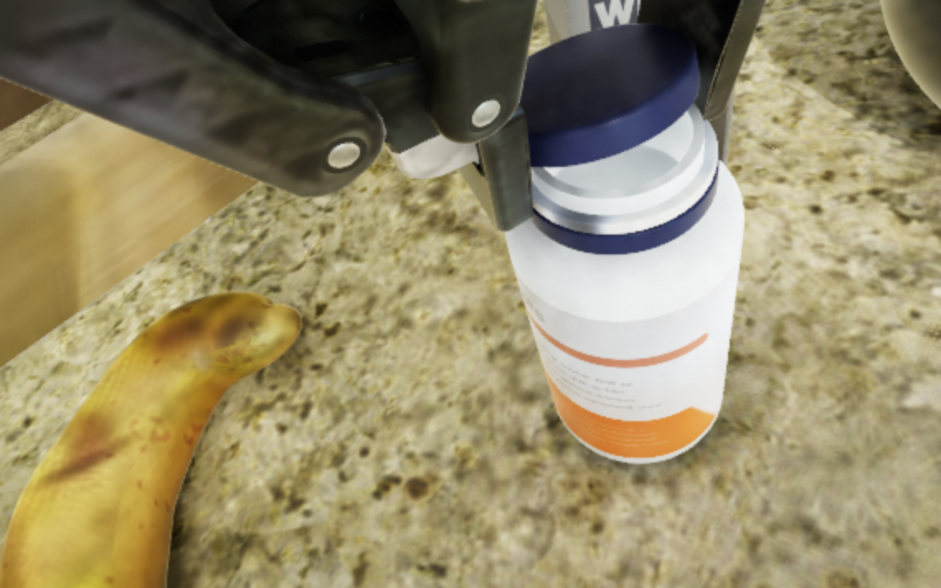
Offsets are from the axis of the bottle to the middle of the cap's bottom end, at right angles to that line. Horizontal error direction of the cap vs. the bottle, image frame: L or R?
L
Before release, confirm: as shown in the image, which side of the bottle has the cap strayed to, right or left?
Left
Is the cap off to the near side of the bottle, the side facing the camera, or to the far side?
far
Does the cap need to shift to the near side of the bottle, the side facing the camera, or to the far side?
near
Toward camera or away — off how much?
1.5 mm away from the camera.
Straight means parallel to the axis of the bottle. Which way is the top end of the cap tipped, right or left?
It's tipped left.
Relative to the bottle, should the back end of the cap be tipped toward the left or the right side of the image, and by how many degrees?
Toward the right side, 8 degrees
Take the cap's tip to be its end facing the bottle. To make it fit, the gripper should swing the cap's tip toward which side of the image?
Left
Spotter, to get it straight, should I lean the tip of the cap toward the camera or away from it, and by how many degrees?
Away from the camera, 11°
